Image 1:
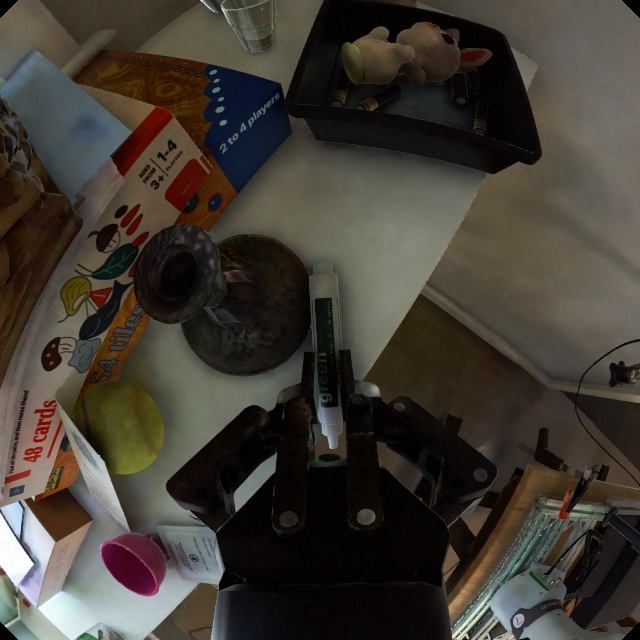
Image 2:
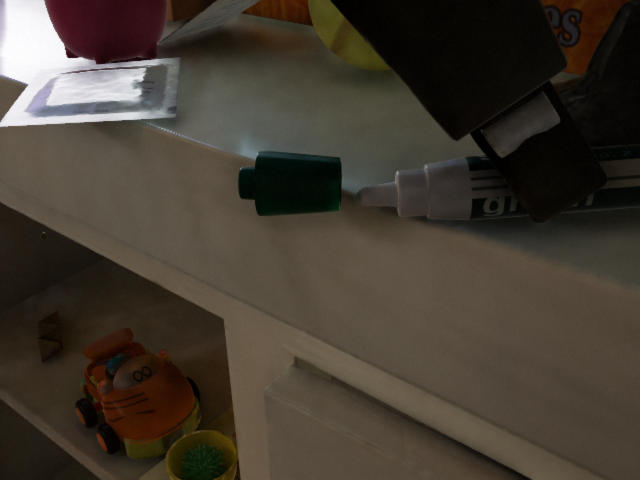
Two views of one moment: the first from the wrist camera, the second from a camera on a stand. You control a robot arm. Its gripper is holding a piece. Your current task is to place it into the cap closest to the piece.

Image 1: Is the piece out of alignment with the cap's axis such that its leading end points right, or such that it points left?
right

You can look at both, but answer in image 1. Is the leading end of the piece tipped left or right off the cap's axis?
right

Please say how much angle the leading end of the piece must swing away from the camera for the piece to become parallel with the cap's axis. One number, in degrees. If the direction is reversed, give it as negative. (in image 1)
-3.8

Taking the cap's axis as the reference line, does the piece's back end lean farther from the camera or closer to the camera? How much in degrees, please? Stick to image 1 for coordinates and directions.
3.8° closer

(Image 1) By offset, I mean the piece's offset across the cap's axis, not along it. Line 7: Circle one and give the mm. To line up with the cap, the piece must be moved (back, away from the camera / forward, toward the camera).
Forward, toward the camera, 2.6 mm

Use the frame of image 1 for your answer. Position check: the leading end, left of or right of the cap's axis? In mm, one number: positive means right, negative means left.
2.5

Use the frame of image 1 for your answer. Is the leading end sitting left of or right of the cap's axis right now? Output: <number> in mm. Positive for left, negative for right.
-2.5

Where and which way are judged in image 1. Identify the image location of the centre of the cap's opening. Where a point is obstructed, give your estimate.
[329, 457]

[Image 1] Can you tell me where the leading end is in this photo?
[333, 450]

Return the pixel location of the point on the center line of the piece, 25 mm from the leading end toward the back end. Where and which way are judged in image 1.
[331, 413]

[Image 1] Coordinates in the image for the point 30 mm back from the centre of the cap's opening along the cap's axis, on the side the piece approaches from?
[330, 411]

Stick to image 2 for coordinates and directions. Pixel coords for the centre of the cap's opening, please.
[340, 184]

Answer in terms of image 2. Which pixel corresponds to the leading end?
[354, 197]

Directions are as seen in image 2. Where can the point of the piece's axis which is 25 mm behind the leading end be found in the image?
[444, 190]

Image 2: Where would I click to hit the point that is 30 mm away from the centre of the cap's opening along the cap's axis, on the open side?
[448, 186]

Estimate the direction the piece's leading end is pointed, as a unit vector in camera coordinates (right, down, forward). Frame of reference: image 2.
[-1.00, 0.07, 0.05]

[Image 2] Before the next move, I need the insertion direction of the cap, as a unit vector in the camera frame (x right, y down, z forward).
[-1.00, -0.02, 0.07]

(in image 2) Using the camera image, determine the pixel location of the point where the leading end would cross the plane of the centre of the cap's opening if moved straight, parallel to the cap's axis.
[340, 197]

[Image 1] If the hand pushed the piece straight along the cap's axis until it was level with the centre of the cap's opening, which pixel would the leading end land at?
[333, 456]
